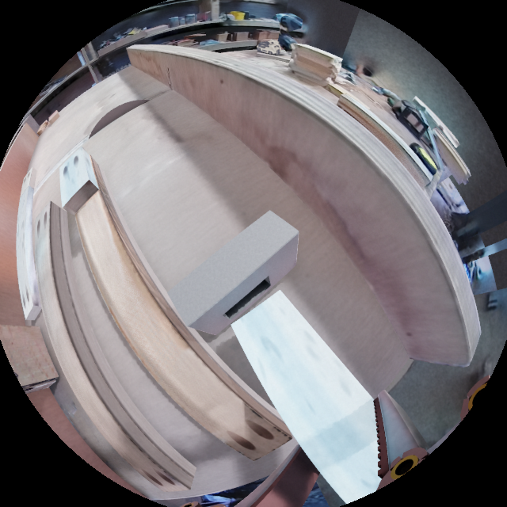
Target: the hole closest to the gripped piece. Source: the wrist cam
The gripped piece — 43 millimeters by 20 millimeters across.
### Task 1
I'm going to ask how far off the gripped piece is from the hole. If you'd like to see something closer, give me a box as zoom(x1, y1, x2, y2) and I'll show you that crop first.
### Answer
zoom(160, 260, 370, 470)
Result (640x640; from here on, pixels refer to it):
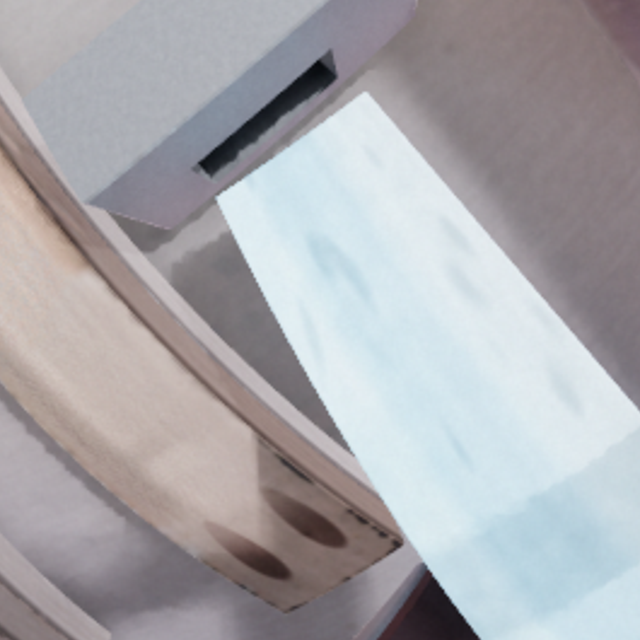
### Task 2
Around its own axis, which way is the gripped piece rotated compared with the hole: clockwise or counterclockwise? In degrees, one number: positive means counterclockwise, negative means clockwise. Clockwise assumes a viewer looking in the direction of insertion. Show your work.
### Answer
Across its leading end, its midline runs from [234, 212] to [377, 110]
Matched to the hole, that would run from [232, 209] to [379, 113]
So it's rolled about 4° counterclockwise
So: 4
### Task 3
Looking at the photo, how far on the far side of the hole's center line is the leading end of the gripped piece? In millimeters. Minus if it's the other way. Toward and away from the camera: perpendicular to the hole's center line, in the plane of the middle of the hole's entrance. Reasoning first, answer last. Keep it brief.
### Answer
Leading end at [306, 162], hole at [270, 120]
Gap along the axis ≈ 14.4 mm
Pushed straight in, it lands at [268, 121]
Its miss has a component of 0.4 px to the near side
Scale that way ≈ 1.3 px/mm
Offset = 0.4 / 1.3 = 0.3 mm
So: -0.3
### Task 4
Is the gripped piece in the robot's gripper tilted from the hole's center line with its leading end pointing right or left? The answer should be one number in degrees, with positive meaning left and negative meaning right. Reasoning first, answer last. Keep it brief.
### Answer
Leading end at [306, 162]
50 mm back along its center line: [420, 331]
If it were straight, that would be at [451, 311]
The difference has a component of 32.9 px left
At about 4.73 px/mm, that's 32.9 / 4.73 = 7.0 mm
Its tail end leans asin(7.0 / 50) = 8° that way, so its leading end points right
So: -8
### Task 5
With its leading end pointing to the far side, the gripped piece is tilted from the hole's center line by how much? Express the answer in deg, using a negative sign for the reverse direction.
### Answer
20
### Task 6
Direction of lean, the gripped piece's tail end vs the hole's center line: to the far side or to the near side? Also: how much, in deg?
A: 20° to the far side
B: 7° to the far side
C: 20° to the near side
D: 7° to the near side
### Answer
C
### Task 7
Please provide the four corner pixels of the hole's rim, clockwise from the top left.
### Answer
[190, 169], [331, 47], [337, 78], [215, 184]
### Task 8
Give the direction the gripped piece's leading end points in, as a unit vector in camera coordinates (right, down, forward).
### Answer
[-0.43, -0.49, 0.76]
